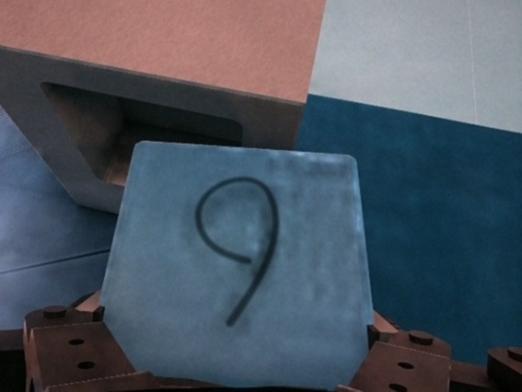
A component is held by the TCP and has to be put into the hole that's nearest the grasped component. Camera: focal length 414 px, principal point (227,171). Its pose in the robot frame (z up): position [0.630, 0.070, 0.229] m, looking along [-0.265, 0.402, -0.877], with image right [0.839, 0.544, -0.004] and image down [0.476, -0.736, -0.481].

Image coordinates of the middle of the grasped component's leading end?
(240,193)
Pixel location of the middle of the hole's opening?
(154,156)
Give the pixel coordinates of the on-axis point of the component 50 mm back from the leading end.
(233,331)
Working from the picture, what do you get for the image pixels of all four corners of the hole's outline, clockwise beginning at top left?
(36,79), (243,120), (239,212), (97,180)
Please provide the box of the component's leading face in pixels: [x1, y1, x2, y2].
[134, 137, 359, 231]
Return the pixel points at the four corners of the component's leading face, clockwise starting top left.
(134,137), (359,151), (311,231), (162,221)
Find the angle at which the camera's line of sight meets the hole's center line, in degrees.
64 degrees
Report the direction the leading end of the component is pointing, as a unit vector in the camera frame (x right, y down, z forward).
[0.06, -0.88, 0.47]
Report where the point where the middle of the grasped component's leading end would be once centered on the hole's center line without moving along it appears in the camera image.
(147,176)
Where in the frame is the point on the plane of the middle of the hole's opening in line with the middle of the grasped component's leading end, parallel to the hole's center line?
(246,172)
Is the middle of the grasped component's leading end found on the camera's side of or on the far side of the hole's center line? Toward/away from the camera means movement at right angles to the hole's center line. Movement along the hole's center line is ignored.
Camera's side
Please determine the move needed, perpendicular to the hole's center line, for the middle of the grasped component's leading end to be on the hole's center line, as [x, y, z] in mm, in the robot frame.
[-36.6, -12.6, -3.2]
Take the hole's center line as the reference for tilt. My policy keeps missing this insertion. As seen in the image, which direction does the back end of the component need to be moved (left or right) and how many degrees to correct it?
Left, 10 degrees
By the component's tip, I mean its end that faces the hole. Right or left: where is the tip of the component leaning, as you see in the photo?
left
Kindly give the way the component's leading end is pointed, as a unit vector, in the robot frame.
[-0.49, 0.87, 0.02]
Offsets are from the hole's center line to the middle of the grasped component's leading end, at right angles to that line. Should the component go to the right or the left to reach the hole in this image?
The left
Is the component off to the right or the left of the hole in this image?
The right
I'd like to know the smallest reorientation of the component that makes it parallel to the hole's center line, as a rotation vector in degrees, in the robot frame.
[-1, 0, -10]
